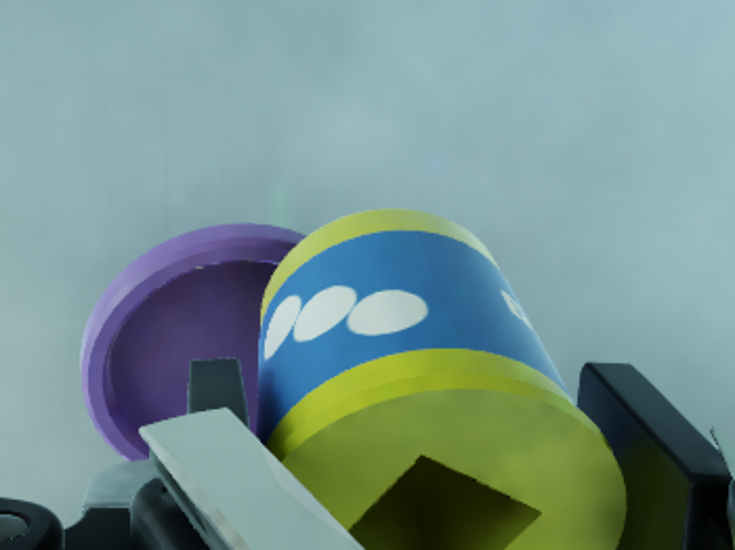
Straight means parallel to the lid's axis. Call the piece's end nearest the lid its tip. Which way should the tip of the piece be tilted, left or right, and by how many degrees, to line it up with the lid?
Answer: Left, 6.2 degrees
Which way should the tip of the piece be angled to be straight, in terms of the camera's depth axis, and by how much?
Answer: Away from the camera, 1.9°
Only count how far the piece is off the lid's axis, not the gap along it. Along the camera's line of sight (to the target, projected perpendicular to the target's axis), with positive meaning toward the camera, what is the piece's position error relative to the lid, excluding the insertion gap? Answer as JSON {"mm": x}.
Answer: {"mm": 9.1}
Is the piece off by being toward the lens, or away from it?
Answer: Toward the lens, 9.1 mm.
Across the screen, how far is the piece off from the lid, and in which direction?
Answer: 26.0 mm to the right
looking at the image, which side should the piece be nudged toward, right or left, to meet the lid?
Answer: left
